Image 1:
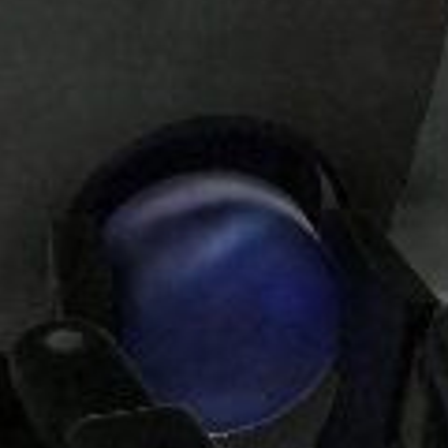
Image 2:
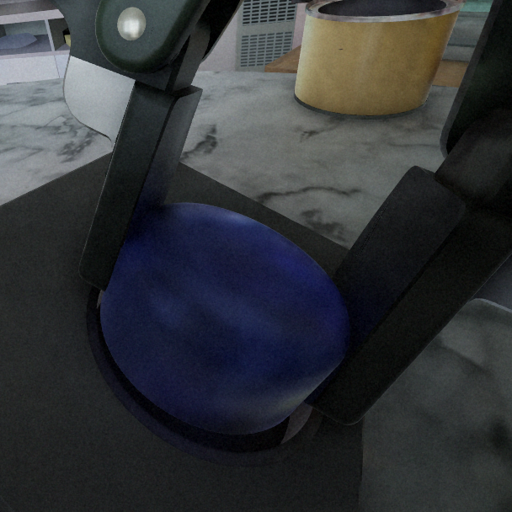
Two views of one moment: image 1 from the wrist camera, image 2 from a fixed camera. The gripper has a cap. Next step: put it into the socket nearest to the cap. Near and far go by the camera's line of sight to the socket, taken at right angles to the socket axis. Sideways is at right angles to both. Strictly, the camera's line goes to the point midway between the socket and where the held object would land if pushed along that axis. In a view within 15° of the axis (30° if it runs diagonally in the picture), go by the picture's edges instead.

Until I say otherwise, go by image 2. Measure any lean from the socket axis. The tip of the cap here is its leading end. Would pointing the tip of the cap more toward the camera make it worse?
Yes

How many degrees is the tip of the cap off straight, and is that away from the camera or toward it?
5°, toward the camera

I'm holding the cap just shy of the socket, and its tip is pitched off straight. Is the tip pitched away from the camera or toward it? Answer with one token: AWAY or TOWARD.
TOWARD

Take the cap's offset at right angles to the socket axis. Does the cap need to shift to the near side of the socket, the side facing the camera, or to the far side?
far

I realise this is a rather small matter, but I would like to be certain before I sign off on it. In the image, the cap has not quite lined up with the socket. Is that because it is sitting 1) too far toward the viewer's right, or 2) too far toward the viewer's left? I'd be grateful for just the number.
2

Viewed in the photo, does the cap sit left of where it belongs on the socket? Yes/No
Yes
